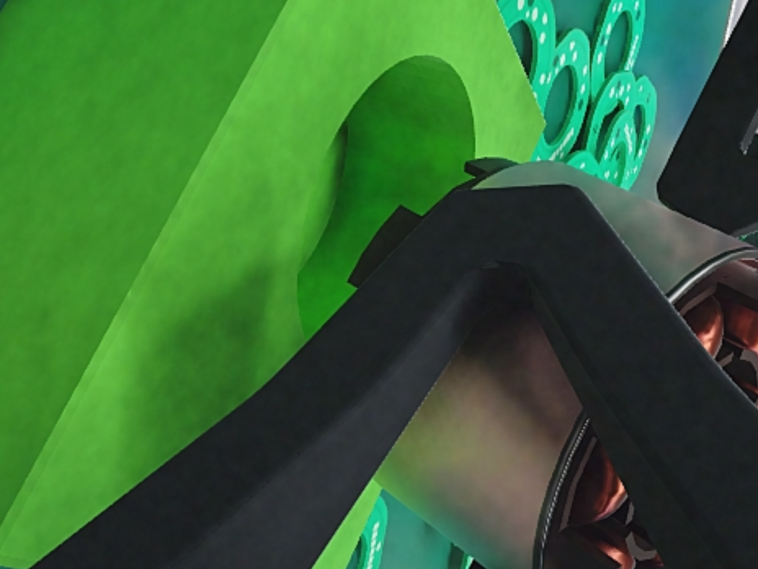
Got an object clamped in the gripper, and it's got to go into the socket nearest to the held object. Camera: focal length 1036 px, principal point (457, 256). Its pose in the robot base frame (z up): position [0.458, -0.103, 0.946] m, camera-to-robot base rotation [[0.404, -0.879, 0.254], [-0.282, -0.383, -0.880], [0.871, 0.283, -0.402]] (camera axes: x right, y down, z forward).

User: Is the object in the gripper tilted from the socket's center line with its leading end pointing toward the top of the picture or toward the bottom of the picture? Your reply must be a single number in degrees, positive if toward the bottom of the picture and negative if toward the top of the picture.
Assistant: -9
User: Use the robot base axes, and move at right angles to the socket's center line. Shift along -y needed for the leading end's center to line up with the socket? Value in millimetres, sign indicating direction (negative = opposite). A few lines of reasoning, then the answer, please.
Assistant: Move toward the bottom of the picture ≈ -9.2 mm, along [-0.97, -0.26, 0.00]
Move to the far side ≈ 11.2 mm, along [0.26, -0.97, 0.00]
y: -9.2 × -0.26 + 11.2 × -0.97 = -8.5 mm
So: +8.5
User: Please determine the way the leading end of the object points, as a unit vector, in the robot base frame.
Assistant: [0.20, -0.16, -0.97]
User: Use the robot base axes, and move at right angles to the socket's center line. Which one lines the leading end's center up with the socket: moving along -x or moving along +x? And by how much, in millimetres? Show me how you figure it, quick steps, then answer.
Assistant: Move toward the bottom of the picture ≈ -9.2 mm, along [-0.97, -0.26, 0.00]
Move to the far side ≈ 11.2 mm, along [0.26, -0.97, 0.00]
x: -9.2 × -0.97 + 11.2 × 0.26 = 11.8 mm
So: +x, 11.8 mm
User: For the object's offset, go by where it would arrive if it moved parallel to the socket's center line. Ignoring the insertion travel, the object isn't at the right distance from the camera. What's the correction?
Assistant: Move it farther from the camera.
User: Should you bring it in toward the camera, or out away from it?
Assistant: Out away from it
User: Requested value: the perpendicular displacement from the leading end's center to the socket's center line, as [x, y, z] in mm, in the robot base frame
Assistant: [11.8, -8.4, 0.0]
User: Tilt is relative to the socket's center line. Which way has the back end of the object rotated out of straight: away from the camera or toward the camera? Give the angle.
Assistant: Toward the camera, 12°
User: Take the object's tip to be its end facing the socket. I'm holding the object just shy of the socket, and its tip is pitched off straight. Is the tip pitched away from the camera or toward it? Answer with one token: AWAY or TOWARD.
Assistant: AWAY
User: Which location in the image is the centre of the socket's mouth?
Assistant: (396, 218)
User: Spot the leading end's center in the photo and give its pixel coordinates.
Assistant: (449, 308)
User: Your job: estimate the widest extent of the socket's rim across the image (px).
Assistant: 330 px
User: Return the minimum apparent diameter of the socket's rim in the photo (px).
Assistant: 155 px
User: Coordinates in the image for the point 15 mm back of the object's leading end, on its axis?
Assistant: (539, 362)
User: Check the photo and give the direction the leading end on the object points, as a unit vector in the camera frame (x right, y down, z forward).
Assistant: [-0.71, -0.39, 0.58]
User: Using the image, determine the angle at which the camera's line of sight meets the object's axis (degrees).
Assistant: 56 deg
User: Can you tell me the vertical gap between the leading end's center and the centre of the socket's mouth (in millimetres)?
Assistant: 17.1 mm
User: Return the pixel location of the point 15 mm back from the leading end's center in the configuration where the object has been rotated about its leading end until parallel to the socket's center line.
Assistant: (557, 346)
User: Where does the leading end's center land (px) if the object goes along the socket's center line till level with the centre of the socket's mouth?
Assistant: (338, 269)
